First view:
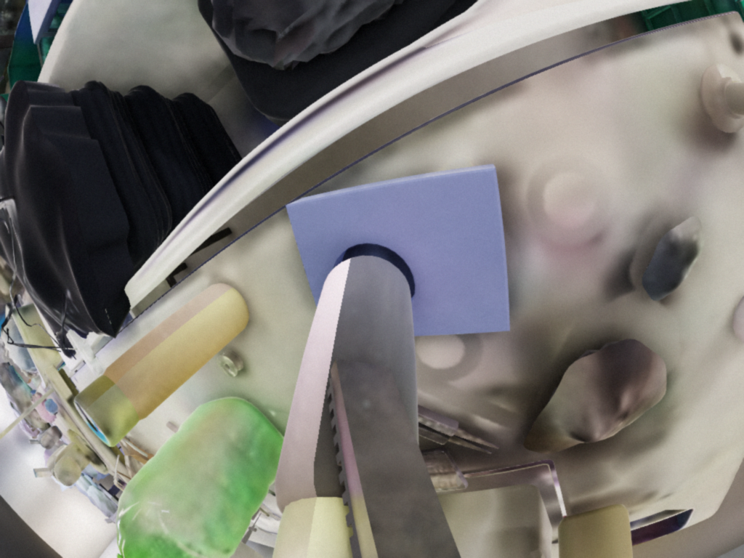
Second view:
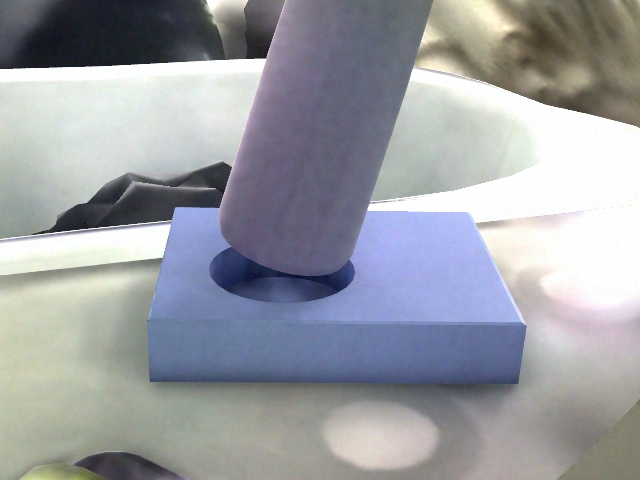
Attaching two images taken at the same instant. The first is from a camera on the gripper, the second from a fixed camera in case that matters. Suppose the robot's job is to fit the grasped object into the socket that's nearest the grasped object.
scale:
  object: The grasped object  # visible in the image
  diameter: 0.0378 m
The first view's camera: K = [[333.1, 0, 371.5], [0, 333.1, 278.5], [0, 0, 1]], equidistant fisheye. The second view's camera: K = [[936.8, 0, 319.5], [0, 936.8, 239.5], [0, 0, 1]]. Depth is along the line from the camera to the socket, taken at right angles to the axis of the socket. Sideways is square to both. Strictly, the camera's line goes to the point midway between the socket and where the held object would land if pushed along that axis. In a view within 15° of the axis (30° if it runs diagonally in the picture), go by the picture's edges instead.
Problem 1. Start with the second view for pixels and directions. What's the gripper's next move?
Tilt the grasped object's tail end 14 deg to the left and 3 deg further from the camera, pivoting on its leading end. Then slide it straight in.
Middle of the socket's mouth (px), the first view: [372, 284]
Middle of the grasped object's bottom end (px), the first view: [366, 292]
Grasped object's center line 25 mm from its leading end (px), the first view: [363, 324]
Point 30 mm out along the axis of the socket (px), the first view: [349, 318]
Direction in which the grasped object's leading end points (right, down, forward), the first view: [0.04, -0.43, 0.90]
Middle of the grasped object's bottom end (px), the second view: [283, 241]
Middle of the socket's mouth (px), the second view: [282, 268]
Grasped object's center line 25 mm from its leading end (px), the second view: [309, 159]
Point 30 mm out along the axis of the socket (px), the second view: [284, 165]
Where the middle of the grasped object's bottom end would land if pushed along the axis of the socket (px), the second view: [282, 268]
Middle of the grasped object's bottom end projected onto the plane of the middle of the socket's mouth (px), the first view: [372, 284]
